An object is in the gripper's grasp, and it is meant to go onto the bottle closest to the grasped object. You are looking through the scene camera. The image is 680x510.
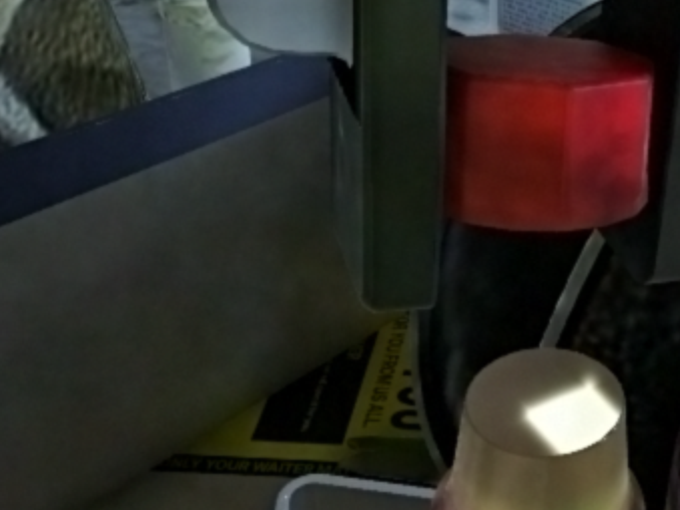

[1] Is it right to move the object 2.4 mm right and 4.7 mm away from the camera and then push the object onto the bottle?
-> No. That move goes the wrong way. Swing the object's top 15° toward the camera, pivoting on its lower end. Shift the object 2.4 mm right and 4.7 mm toward the camera. Then slide it straight on.
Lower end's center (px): [532, 191]
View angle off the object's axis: 72°
